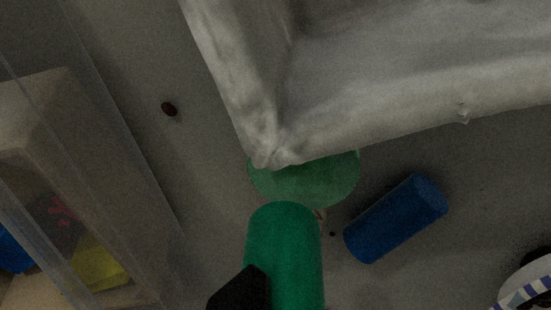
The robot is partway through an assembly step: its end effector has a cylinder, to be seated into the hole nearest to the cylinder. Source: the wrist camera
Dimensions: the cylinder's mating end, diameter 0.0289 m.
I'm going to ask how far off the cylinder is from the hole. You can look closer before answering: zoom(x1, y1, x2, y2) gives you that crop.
zoom(140, 30, 420, 310)
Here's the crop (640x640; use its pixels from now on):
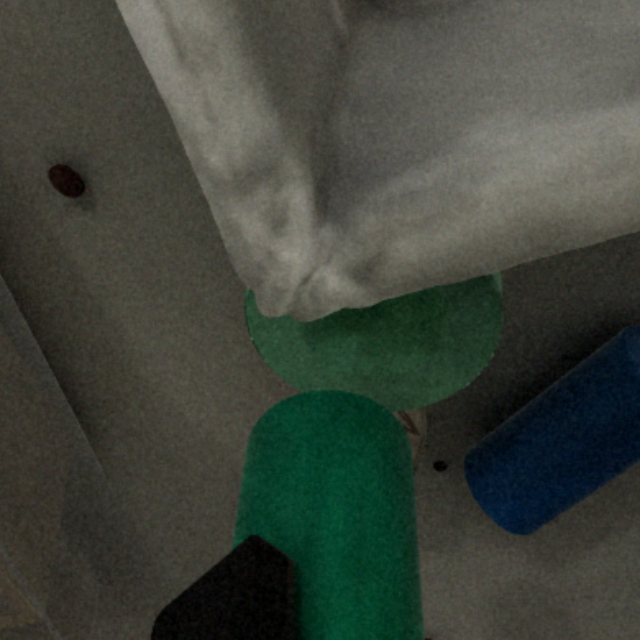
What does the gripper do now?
Tilt the cylinder's tail end 4 deg left and 7 deg away from the camera, pivoting on its leading end. Shift the cylinder 5.0 mm right and 2.5 mm toward the camera. Then push it straight in.
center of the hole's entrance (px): (371, 321)
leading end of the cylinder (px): (329, 454)
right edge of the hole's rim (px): (447, 330)
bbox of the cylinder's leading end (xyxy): [246, 388, 411, 515]
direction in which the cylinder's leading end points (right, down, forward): [0.04, -0.51, 0.86]
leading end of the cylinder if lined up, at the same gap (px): (358, 448)
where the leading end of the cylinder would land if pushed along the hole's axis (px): (345, 327)
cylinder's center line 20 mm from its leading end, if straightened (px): (316, 548)
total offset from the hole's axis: 5.6 mm
